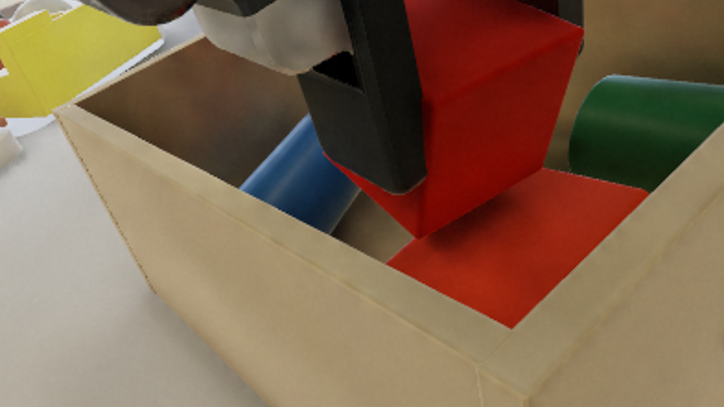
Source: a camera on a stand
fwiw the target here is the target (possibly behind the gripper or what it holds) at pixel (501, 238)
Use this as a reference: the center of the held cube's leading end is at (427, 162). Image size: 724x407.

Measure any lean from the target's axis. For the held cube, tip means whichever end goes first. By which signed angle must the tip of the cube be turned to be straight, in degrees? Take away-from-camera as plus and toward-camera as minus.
-10.6°
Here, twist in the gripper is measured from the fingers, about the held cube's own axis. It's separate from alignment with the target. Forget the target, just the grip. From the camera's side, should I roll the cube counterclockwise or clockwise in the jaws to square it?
counterclockwise
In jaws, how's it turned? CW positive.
+5.8°
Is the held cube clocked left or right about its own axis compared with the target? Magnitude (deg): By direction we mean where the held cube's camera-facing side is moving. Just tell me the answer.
left, 11.6°
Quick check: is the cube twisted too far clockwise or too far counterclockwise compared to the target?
clockwise
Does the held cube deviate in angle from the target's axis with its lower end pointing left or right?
left
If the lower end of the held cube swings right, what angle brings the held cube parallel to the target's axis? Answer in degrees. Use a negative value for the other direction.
12.1
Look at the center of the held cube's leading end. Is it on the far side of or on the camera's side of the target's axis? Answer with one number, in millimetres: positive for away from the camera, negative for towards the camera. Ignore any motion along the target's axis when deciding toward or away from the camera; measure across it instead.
13.2
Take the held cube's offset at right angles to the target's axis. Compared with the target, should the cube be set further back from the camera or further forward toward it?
Further forward
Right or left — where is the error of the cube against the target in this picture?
Left
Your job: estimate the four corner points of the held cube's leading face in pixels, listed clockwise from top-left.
(321, 155), (434, 99), (543, 170), (418, 243)
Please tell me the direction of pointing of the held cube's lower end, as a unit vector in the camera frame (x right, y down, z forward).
[0.13, 0.69, 0.72]
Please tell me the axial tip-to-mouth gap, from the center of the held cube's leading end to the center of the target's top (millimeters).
10.1 mm
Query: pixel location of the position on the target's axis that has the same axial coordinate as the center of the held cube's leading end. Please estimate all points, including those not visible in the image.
(496, 193)
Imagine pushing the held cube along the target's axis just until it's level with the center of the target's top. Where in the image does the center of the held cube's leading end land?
(434, 203)
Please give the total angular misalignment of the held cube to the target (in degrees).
16.1°
